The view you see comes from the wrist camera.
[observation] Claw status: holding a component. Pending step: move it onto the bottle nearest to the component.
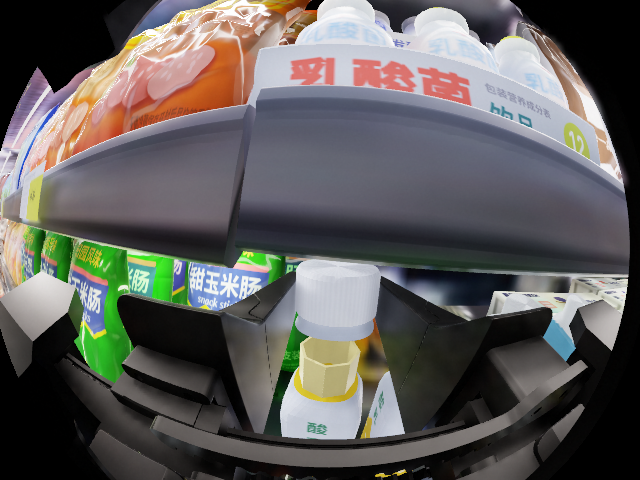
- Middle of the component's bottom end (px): (335, 321)
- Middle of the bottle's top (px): (329, 348)
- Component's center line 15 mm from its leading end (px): (337, 291)
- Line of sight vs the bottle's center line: 53°
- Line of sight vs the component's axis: 64°
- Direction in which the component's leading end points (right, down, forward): [-0.05, 0.99, 0.11]
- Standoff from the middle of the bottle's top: 19 mm
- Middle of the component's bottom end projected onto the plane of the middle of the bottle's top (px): (331, 352)

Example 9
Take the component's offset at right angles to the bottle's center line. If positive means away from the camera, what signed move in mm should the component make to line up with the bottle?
+3 mm

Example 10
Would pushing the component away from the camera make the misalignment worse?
No

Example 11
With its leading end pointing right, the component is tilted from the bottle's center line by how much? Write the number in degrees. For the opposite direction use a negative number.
1

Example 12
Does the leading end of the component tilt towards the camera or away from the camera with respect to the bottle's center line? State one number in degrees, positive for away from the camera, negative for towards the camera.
-4

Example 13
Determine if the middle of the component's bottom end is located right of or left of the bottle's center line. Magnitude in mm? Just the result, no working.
1 mm right

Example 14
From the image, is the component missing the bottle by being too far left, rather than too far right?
No
